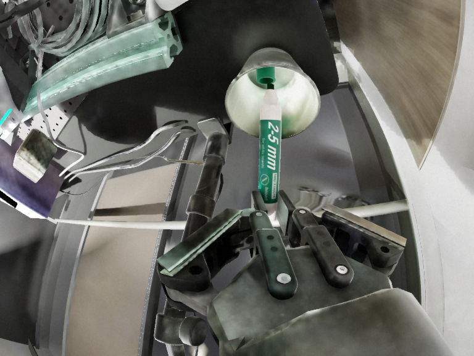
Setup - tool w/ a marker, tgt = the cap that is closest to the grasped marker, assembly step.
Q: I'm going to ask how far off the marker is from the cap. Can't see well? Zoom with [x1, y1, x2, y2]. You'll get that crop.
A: [220, 30, 320, 130]
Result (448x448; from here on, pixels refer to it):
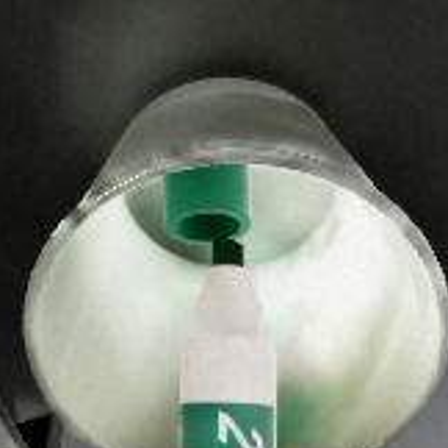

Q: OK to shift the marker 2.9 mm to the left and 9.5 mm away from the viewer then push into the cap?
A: No. Tilt the marker's tail end 4° to the right and 11° toward the viewer, pivoting on its leading end. Then make that move, and slide it straight in.
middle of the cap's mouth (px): (208, 227)
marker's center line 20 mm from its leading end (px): (225, 344)
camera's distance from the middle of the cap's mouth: 17.9 cm
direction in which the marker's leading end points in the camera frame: [0.01, -0.98, -0.21]
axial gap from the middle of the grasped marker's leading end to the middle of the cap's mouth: 6.1 mm
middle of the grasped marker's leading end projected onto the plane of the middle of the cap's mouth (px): (222, 204)
